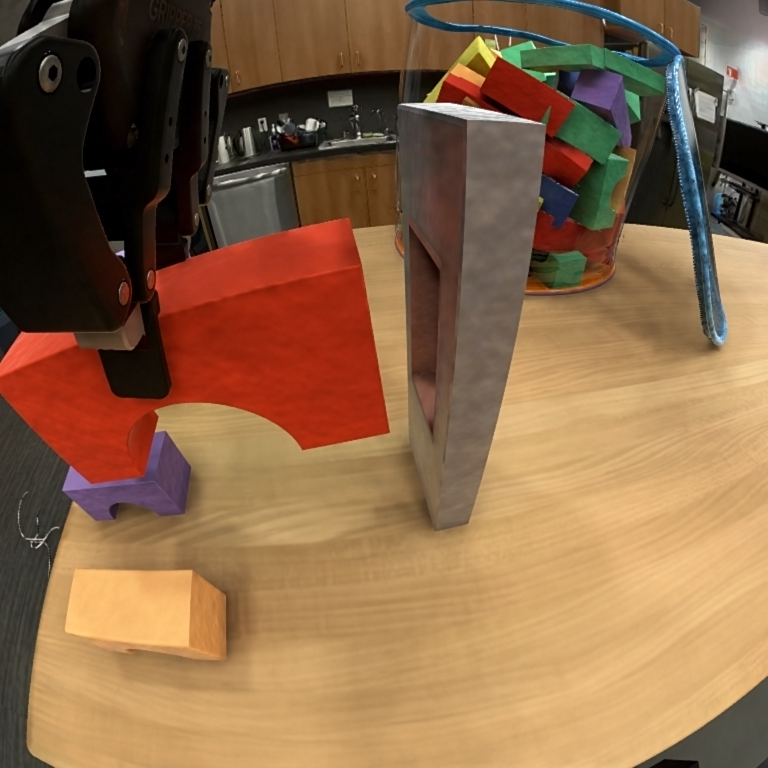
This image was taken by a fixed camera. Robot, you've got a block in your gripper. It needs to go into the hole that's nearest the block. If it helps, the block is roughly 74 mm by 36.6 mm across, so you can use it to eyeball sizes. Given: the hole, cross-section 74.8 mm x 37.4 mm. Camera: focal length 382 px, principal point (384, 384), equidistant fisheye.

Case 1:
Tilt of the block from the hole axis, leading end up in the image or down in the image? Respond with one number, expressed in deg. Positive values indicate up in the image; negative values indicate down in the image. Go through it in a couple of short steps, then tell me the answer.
Leading end at (370, 331)
50 mm back along its center line: (237, 360)
If it were straight, that would be at (235, 355)
The difference has a component of 5.4 px down in the image
At about 2.74 px/mm, that's 5.4 / 2.74 = 2.0 mm
Its rear end leans asin(2.0 / 50) = 2° that way, so its leading end points up in the image
Final answer: 2
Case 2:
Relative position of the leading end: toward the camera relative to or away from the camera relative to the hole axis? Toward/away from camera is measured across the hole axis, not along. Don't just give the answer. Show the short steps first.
Leading end at (370, 331), hole at (422, 336)
Gap along the axis ≈ 19.1 mm
Pushed straight in, it lands at (422, 323)
Its miss has a component of 2.3 px toward the camera
Scale that way ≈ 0.56 px/mm
Offset = 2.3 / 0.56 = 4.1 mm
Final answer: Toward
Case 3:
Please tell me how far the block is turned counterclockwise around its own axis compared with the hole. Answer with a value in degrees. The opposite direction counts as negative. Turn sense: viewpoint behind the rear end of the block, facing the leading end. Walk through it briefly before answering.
Across its leading end, its midline runs from (354, 237) to (382, 399)
Matched to the hole, that would run from (354, 236) to (382, 401)
So it's rolled about 1° clockwise
Final answer: -1
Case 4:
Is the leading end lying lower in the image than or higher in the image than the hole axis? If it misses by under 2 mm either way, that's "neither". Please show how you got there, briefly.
Leading end at (370, 331), hole at (422, 336)
Gap along the axis ≈ 19.1 mm
Pushed straight in, it lands at (422, 323)
Its miss has a component of 12.1 px up in the image
Scale that way ≈ 2.72 px/mm
Offset = 12.1 / 2.72 = 4.4 mm
Final answer: Higher
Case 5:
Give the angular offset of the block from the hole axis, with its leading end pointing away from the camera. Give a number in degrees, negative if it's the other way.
-2
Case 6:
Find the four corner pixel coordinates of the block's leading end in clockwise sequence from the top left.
(348, 216), (362, 264), (390, 433), (375, 370)
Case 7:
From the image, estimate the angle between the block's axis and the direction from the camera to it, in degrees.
88°
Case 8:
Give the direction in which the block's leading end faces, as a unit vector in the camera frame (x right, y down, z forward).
[0.98, -0.20, 0.04]
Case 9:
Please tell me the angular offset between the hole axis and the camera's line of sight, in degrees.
78°
